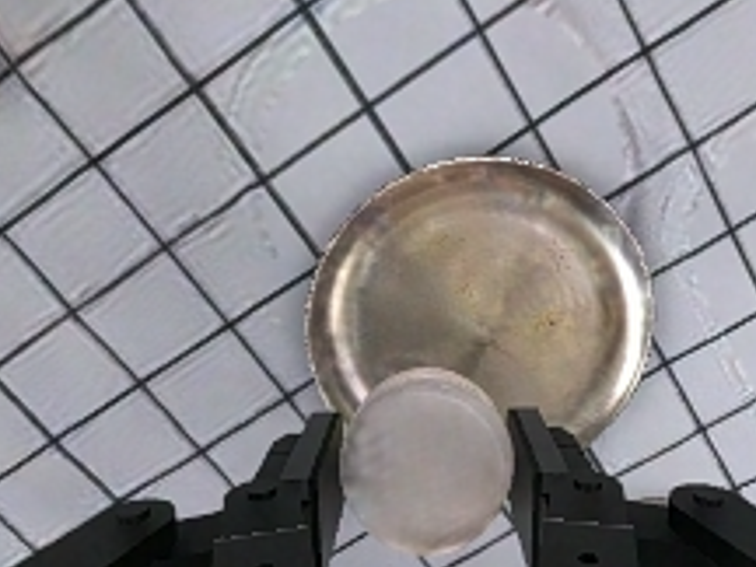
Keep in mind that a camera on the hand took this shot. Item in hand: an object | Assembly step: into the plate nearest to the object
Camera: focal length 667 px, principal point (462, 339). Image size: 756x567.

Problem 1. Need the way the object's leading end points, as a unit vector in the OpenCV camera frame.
[-0.05, -0.10, 0.99]
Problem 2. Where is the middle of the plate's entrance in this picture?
(484, 335)
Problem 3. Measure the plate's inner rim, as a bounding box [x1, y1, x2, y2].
[314, 164, 650, 478]
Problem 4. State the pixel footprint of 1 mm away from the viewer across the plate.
2.3
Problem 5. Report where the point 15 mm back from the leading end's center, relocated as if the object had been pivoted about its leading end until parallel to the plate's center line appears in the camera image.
(426, 483)
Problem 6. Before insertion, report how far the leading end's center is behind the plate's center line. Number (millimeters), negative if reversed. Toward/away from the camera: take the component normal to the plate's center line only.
-15
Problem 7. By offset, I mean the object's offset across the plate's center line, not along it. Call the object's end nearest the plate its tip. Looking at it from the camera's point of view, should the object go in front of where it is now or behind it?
behind
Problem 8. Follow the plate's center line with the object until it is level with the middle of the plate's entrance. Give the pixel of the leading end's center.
(427, 306)
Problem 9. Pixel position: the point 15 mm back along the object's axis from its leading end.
(426, 465)
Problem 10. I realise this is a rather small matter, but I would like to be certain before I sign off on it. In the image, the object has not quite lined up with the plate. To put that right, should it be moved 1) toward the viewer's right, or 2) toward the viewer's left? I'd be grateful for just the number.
1
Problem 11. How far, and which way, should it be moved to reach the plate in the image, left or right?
21 mm right
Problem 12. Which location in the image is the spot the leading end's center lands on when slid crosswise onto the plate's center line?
(517, 490)
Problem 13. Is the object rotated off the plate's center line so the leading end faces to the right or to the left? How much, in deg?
2° left
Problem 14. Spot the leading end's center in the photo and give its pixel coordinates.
(426, 448)
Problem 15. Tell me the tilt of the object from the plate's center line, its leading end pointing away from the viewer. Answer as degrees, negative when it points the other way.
+16
